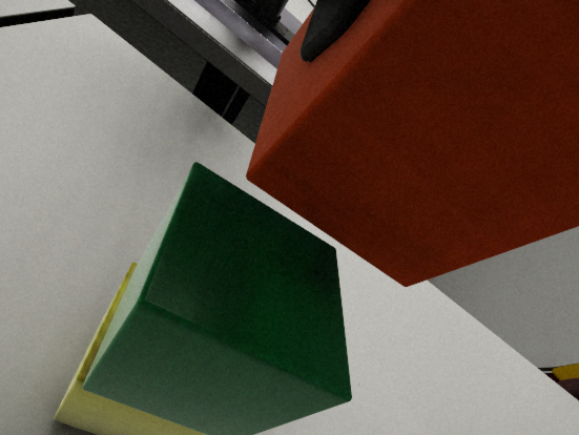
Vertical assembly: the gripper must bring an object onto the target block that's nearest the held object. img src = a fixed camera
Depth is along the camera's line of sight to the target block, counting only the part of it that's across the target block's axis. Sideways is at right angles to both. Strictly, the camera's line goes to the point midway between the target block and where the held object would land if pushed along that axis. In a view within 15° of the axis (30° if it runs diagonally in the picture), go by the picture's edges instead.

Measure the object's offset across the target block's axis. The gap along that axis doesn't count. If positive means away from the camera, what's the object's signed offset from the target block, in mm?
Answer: +28.9 mm
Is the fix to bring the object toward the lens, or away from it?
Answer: Toward the lens, 28.9 mm.
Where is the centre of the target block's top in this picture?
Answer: (266,266)
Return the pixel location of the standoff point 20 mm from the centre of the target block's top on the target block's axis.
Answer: (328,208)
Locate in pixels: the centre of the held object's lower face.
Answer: (340,167)
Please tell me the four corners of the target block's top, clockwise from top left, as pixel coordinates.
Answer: (195,158), (338,247), (355,403), (136,301)
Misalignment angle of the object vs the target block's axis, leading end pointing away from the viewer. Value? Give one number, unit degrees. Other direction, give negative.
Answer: 9
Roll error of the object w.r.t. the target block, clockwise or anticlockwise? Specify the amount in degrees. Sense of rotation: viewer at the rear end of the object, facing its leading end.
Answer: 1° anticlockwise
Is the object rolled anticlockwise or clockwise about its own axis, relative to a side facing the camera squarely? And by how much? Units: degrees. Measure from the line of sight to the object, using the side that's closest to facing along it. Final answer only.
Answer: 28° anticlockwise
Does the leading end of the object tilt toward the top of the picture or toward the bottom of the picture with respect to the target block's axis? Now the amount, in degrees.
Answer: 8° up
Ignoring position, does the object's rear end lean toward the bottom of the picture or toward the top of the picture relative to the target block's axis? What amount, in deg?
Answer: 8° down
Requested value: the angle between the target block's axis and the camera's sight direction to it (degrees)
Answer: 55
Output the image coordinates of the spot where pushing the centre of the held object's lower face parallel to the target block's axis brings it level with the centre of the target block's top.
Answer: (294,214)
